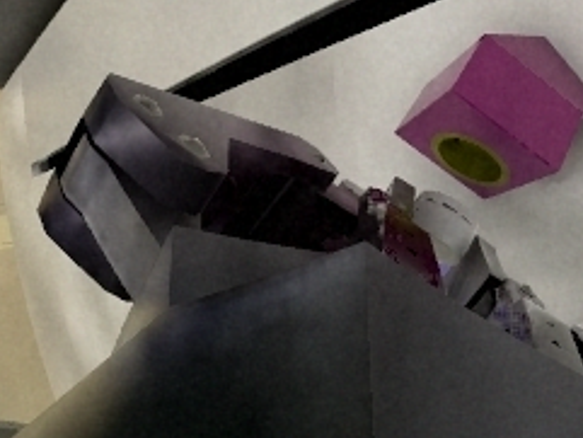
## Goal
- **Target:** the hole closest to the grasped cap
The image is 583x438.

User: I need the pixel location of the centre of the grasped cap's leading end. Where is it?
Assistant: (448, 210)
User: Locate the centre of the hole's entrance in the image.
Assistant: (469, 161)
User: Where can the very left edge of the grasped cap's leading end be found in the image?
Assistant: (418, 194)
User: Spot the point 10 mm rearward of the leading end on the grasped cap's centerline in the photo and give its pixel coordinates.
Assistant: (432, 237)
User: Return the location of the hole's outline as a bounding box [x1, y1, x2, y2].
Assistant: [438, 138, 501, 181]
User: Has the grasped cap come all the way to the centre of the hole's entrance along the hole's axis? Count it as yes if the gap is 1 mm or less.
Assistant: no
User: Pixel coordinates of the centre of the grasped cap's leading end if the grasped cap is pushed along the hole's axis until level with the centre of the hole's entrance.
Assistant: (476, 160)
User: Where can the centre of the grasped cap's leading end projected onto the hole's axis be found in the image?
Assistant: (441, 211)
